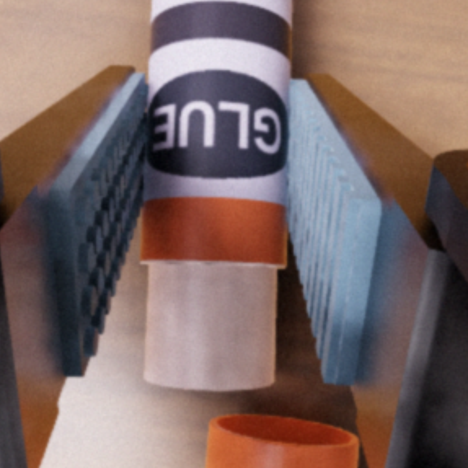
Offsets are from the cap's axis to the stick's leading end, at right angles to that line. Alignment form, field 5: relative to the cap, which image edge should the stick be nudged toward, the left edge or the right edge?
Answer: Right edge

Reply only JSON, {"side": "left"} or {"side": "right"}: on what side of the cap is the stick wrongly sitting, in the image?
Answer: {"side": "left"}

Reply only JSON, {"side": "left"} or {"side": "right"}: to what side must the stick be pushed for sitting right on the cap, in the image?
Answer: {"side": "right"}

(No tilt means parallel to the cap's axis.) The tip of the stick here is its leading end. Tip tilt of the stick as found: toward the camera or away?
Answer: As found, the tip is tilted 2.8° away from the camera.

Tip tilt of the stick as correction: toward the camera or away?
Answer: As correction, the tip should be tilted 2.8° toward the camera.

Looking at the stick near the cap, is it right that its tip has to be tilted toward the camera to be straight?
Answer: Yes

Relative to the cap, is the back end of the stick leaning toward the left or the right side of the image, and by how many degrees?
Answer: Toward the left side, 3.9 degrees
